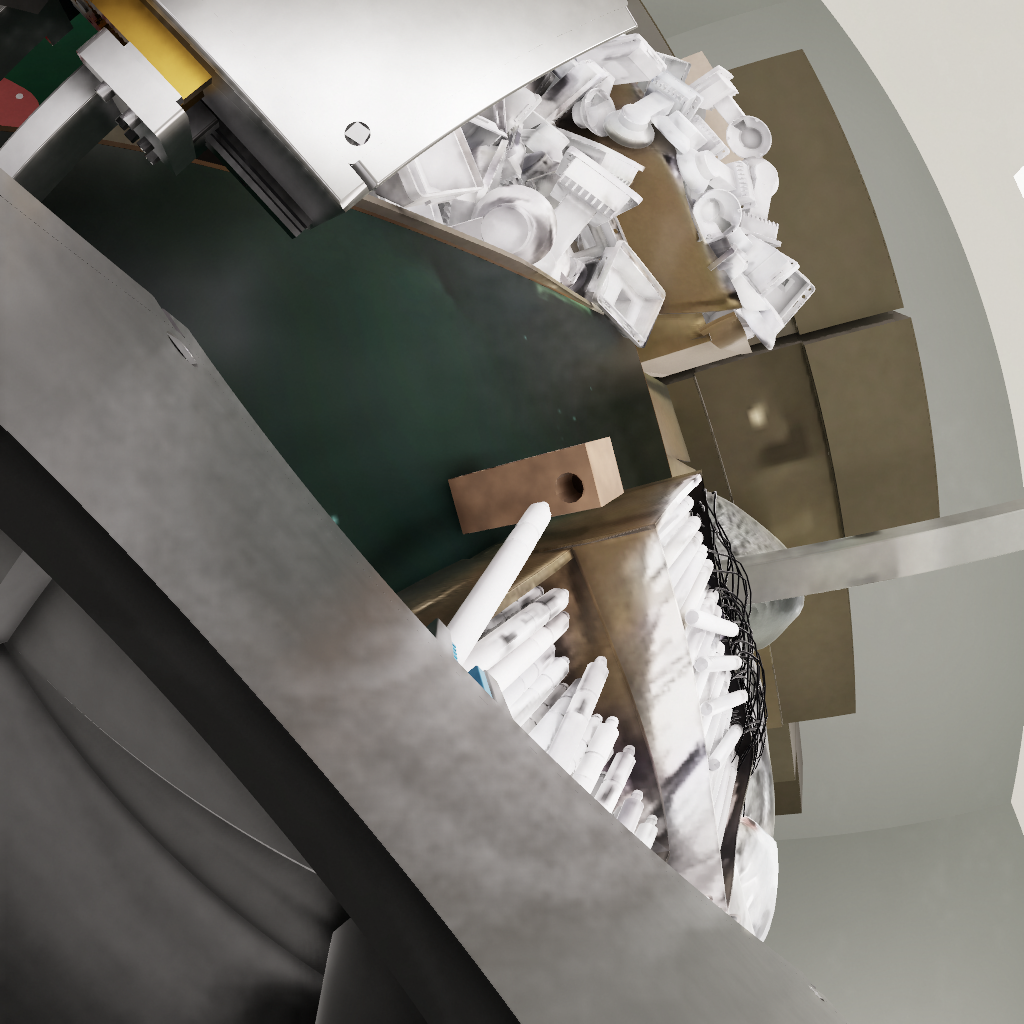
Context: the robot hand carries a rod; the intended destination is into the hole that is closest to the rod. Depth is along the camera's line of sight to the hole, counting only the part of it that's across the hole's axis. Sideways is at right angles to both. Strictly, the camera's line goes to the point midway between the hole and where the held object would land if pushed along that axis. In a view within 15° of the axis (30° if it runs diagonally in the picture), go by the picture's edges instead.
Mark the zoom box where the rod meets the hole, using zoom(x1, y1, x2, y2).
zoom(490, 440, 610, 560)
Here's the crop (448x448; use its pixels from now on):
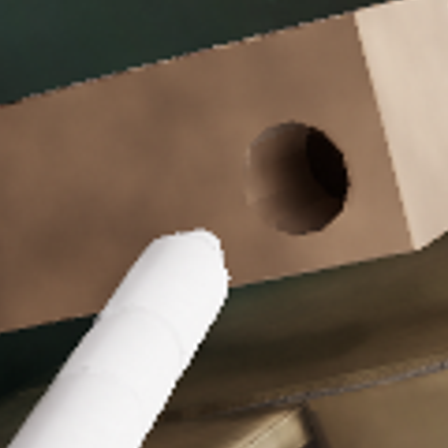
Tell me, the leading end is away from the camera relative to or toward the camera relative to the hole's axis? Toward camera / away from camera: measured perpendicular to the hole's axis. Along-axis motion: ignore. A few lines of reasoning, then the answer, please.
Leading end at [201, 248], hole at [294, 178]
Gap along the axis ≈ 24.4 mm
Pushed straight in, it lands at [274, 213]
Its miss has a component of 33.1 px away from the camera
Scale that way ≈ 6.65 px/mm
Offset = 33.1 / 6.65 = 5.0 mm
Answer: Away
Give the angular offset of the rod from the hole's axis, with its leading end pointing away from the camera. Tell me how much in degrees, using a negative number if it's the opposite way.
+1
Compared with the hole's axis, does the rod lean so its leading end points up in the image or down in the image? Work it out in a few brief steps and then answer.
Leading end at [201, 248]
30 mm back along its center line: [130, 359]
If it were straight, that would be at [91, 301]
The difference has a component of 69.0 px down in the image
At about 8.84 px/mm, that's 69.0 / 8.84 = 7.8 mm
Its back end leans asin(7.8 / 30) = 15° that way, so its leading end points up in the image
Answer: Up
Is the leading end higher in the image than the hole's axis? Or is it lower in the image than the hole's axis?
Lower
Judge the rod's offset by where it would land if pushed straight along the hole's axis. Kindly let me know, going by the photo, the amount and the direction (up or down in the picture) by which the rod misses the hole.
Down, 3.1 mm
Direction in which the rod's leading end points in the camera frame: [0.32, -0.43, 0.85]
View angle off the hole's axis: 24°
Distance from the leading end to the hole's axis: 5.8 mm
